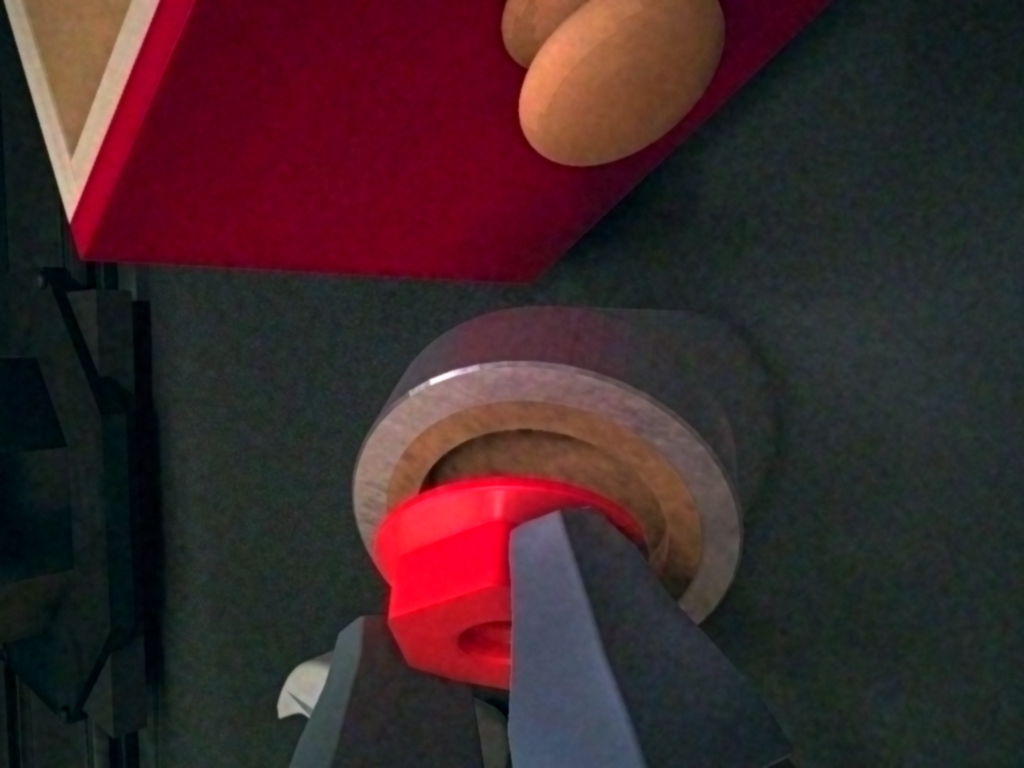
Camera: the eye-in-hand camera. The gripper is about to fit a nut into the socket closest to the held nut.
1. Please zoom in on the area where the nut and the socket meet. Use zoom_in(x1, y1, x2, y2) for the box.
zoom_in(180, 140, 770, 730)
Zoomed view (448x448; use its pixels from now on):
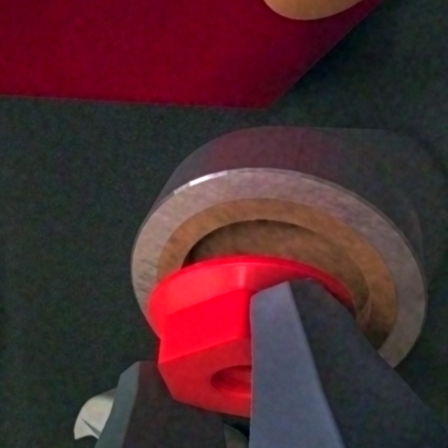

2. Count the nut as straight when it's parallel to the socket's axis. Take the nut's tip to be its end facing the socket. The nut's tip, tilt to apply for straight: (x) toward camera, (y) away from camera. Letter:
y

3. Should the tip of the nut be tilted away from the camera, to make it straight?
Yes

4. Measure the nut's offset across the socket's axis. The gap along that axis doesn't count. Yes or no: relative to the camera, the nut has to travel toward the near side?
No

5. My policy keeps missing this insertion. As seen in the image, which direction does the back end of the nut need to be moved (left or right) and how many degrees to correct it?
Left, 12 degrees
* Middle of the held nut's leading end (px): (251, 313)
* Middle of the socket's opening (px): (272, 299)
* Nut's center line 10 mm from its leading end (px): (250, 368)
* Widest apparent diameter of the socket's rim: 194 px
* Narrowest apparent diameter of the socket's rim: 143 px
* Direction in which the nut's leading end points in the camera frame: [0.02, -0.74, 0.67]
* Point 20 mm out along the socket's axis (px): (254, 375)
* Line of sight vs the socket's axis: 43 degrees
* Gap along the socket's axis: 16.7 mm
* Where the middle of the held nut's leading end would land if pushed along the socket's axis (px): (267, 254)
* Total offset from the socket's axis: 11.8 mm
